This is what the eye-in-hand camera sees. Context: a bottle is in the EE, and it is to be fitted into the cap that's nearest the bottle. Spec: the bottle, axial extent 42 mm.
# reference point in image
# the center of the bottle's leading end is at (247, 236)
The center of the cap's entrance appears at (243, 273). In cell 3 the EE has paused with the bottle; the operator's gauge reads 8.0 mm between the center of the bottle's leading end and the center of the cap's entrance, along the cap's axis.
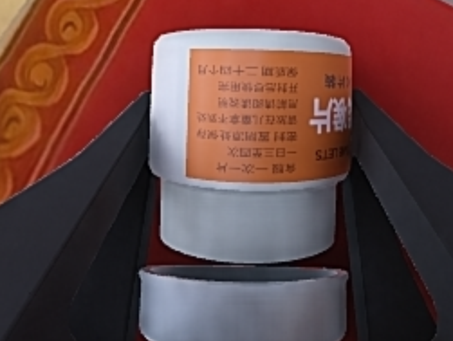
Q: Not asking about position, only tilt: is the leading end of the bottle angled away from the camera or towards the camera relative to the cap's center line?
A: Away

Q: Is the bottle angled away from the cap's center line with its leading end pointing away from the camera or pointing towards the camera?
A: Away

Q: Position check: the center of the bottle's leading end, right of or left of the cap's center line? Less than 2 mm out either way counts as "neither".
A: neither

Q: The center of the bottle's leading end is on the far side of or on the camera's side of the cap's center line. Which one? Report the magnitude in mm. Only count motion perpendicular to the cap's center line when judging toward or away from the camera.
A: Can't tell exactly from this view: somewhere between 7.0 mm to the camera's side and 11.0 mm to the far side. A closer look or another angle would help.

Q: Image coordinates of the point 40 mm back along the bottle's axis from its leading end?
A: (252, 49)

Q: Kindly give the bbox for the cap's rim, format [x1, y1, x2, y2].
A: [150, 266, 336, 282]

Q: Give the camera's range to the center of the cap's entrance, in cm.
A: 11.1 cm

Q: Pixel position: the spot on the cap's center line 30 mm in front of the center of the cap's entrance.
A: (246, 136)

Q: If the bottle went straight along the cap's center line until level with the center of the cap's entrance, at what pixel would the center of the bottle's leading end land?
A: (246, 273)
